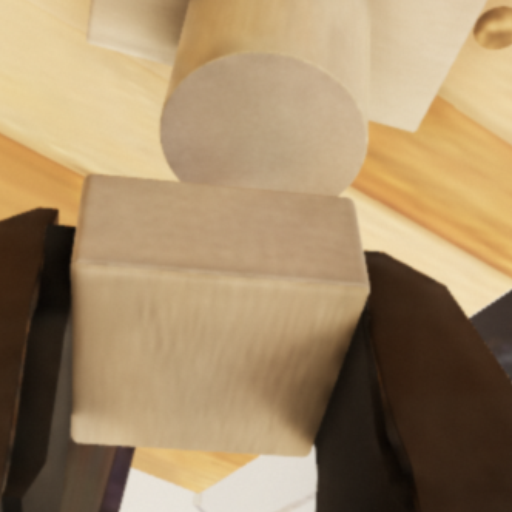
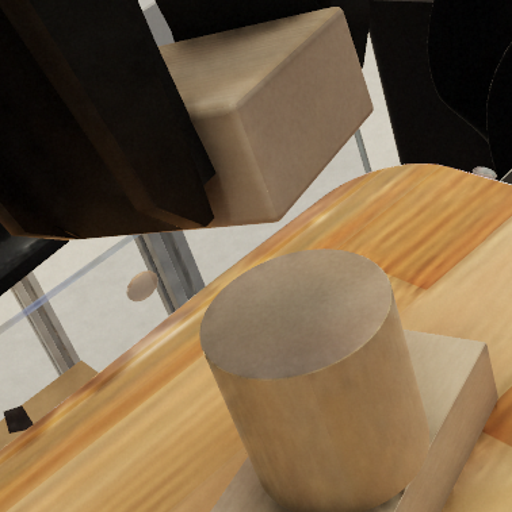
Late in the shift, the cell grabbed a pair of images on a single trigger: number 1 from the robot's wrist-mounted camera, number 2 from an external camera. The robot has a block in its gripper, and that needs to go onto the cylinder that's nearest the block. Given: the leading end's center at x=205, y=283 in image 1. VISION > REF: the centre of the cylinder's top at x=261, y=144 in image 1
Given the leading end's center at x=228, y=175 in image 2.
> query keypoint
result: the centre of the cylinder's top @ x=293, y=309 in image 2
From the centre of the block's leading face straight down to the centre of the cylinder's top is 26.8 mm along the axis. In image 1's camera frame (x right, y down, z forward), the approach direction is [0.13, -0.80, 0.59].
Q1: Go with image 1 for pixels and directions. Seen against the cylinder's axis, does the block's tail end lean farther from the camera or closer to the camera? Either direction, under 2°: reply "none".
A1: closer

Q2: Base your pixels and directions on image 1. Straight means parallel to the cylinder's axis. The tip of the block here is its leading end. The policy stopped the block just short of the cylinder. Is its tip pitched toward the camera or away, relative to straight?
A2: Its tip is pitched away from the camera.

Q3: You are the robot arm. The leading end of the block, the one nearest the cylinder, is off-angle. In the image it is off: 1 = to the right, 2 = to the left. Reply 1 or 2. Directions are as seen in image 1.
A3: 2

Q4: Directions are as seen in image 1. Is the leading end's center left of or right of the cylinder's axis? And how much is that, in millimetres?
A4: 4.5 mm left

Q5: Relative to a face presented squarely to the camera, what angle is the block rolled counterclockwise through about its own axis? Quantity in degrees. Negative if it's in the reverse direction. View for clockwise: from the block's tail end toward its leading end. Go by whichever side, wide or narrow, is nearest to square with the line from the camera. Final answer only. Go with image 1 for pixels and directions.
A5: -7

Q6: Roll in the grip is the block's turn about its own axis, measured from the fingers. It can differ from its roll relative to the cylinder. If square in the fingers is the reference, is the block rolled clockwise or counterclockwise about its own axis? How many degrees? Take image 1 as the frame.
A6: 0°
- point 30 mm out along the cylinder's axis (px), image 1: x=239, y=307
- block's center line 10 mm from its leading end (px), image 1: x=205, y=344
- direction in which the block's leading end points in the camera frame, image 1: [-0.01, -0.75, 0.66]
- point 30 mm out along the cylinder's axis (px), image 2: x=232, y=135
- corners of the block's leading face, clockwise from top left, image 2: x=74, y=243, x=189, y=139, x=377, y=110, x=280, y=225
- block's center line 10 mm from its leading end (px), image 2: x=200, y=104
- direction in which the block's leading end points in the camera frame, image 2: [0.34, 0.83, 0.44]
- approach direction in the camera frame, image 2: [0.30, 0.76, 0.57]
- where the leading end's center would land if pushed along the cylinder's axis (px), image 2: x=284, y=329
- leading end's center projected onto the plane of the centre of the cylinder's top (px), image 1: x=229, y=141

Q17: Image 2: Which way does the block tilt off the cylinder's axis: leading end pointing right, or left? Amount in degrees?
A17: 1° right
